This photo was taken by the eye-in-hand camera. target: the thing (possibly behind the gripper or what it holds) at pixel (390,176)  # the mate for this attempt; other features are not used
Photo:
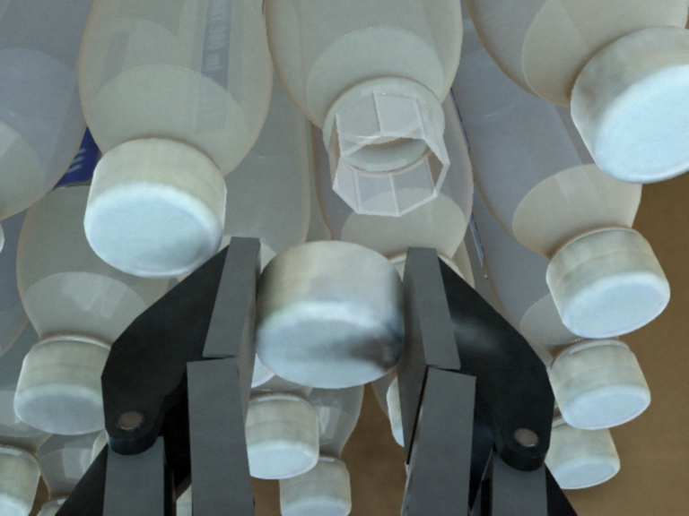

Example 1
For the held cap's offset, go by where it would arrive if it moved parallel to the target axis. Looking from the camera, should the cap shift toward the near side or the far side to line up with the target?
Near side

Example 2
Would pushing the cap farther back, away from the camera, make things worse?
Yes

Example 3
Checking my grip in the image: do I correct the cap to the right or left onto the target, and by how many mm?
Right, 17 mm

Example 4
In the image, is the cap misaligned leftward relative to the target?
Yes

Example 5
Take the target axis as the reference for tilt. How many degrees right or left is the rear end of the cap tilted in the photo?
6° left.
